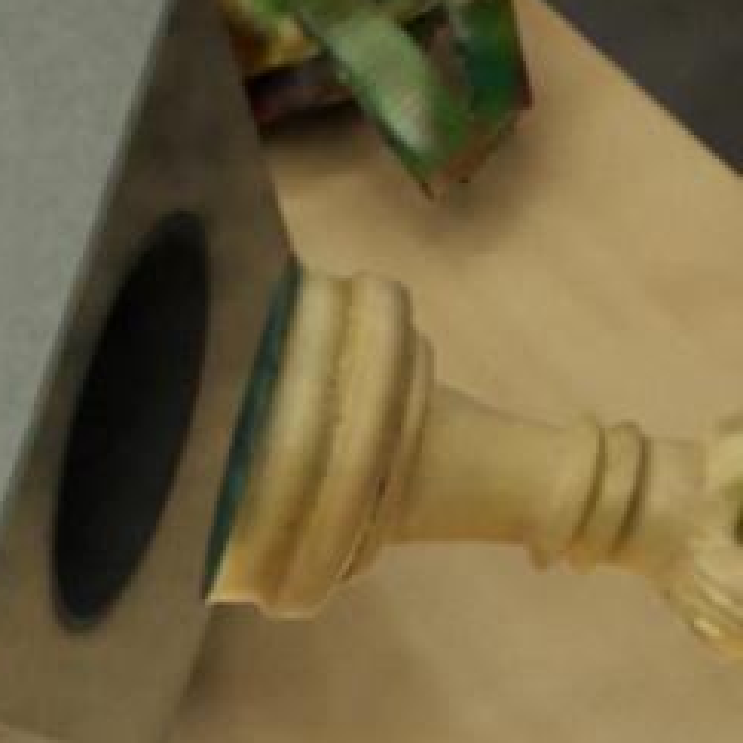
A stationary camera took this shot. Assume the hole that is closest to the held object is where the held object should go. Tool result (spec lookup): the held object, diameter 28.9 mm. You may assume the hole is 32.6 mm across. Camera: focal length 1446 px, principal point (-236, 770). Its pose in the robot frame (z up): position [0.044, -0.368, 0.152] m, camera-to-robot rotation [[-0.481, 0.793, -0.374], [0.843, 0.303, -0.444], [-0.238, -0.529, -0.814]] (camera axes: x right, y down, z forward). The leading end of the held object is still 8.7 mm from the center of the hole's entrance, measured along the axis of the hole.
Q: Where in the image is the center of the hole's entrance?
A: (134, 432)
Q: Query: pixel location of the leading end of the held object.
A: (243, 435)
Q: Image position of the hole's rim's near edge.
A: (73, 420)
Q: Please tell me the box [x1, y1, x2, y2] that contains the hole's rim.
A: [55, 229, 204, 618]
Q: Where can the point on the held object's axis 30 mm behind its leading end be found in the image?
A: (630, 506)
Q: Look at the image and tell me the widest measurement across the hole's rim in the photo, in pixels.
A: 399 px
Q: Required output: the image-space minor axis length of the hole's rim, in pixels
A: 111 px
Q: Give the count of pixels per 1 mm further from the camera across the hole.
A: 3.4
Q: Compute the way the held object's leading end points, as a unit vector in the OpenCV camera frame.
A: [-0.95, -0.23, 0.19]
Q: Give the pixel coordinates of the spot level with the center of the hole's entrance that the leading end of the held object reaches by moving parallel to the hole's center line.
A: (142, 415)
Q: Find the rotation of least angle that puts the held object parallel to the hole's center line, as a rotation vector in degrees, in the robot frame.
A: [11, 0, -12]
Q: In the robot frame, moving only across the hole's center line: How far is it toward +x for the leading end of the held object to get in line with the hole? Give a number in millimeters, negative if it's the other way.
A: 1.9
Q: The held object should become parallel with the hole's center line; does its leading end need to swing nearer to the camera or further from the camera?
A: further
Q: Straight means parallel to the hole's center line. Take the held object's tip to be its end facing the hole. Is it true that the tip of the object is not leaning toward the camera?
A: No
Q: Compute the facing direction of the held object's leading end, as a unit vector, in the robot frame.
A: [0.20, -0.96, 0.19]
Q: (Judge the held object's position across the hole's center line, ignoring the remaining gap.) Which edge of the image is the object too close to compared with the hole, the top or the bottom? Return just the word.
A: top
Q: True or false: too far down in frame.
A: False
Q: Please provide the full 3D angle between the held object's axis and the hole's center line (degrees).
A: 16.2°
